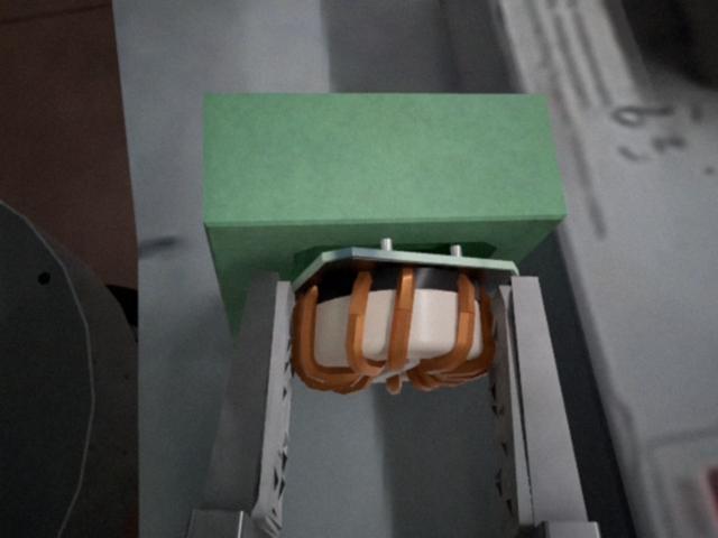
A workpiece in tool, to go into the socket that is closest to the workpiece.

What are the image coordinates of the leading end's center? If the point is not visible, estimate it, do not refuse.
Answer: x=387, y=268
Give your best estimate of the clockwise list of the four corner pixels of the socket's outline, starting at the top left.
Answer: x=294, y=246, x=504, y=241, x=452, y=300, x=289, y=306
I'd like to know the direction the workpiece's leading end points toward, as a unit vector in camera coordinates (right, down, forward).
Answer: [-0.06, -0.95, 0.32]
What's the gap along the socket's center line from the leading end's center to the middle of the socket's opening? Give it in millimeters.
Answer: 2 mm
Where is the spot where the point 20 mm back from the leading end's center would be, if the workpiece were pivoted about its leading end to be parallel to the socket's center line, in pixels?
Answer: x=397, y=376
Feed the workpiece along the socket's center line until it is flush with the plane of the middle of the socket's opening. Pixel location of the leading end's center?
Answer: x=386, y=257
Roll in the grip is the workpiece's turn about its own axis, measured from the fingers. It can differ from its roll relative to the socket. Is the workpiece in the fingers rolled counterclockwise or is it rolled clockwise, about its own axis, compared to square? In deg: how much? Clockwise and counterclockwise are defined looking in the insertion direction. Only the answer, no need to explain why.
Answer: Clockwise, 24°
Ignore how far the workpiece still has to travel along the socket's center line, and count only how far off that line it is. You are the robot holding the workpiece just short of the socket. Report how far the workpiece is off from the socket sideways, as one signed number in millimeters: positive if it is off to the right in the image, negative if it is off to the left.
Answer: +1 mm
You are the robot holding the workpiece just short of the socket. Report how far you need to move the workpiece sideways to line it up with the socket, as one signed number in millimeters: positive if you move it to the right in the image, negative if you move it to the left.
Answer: -1 mm
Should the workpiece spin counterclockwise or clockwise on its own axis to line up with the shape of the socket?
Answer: Counterclockwise
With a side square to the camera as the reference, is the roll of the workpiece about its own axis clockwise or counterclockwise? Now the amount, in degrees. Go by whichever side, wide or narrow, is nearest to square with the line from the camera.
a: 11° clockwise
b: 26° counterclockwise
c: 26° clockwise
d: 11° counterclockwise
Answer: c
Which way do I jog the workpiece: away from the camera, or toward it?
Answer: away
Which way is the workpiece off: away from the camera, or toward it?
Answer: toward
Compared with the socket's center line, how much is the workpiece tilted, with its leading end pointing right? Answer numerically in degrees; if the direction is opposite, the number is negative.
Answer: 1
